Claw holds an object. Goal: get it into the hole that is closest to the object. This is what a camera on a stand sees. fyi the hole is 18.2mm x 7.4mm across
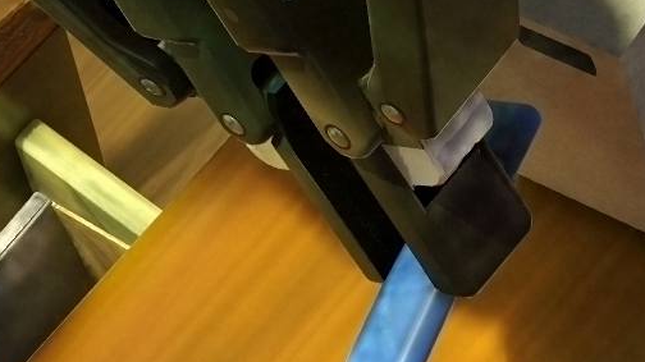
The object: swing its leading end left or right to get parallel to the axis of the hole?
Right

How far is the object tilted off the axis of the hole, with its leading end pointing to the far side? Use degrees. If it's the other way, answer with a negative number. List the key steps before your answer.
If it were straight, the object would be seen about 68° from end-on
It's seen about 74° from end-on
Its rear end leans 74 - 68 = 6° to the far side, so its leading end points to the near side
=> -6

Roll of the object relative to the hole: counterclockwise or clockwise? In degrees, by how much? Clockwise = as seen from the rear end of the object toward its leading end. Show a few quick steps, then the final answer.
Across its leading end, its midline runs from (501,96) to (521,112)
Matched to the hole, that would run from (507,97) to (516,110)
So it's rolled about 27° counterclockwise
=> 27 degrees counterclockwise

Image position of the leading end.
(511,104)

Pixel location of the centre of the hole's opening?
(554,49)

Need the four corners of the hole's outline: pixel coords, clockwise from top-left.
(509,20), (591,55), (599,78), (518,43)

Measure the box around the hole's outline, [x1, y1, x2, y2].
[509, 20, 599, 78]

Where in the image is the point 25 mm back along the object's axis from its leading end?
(451,223)

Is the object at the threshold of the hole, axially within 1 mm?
No

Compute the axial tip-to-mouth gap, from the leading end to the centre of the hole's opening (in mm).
13.6

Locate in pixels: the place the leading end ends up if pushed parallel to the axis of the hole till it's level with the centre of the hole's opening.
(552,48)
